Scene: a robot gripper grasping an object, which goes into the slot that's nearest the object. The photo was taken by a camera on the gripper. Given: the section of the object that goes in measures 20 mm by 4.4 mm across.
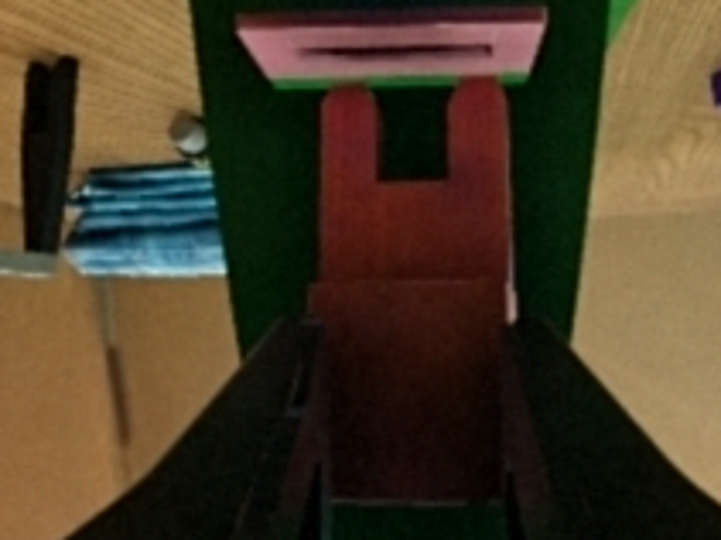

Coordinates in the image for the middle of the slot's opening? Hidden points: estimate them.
(394, 53)

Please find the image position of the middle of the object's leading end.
(414, 82)

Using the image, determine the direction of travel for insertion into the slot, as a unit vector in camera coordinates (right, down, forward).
[-0.01, -0.96, 0.28]

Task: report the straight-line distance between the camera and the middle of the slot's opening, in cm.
11.3 cm

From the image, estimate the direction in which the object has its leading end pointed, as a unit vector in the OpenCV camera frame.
[0.00, -0.93, 0.36]

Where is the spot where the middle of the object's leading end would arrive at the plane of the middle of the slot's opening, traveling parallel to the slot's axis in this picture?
(414, 54)

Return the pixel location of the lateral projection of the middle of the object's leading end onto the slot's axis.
(394, 81)

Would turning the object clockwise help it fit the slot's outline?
Yes.

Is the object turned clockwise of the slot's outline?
No.

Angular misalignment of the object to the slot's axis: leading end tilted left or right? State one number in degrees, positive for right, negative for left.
0

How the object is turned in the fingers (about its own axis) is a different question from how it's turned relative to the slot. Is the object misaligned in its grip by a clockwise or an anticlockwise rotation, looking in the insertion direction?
Anticlockwise

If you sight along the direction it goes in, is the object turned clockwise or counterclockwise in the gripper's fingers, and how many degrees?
Counterclockwise, 9 degrees

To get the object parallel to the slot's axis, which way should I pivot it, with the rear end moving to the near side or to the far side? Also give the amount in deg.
5° to the far side

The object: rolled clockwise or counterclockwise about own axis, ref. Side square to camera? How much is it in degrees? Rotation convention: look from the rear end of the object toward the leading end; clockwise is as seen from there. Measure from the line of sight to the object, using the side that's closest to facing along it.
8° counterclockwise

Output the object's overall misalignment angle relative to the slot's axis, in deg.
5
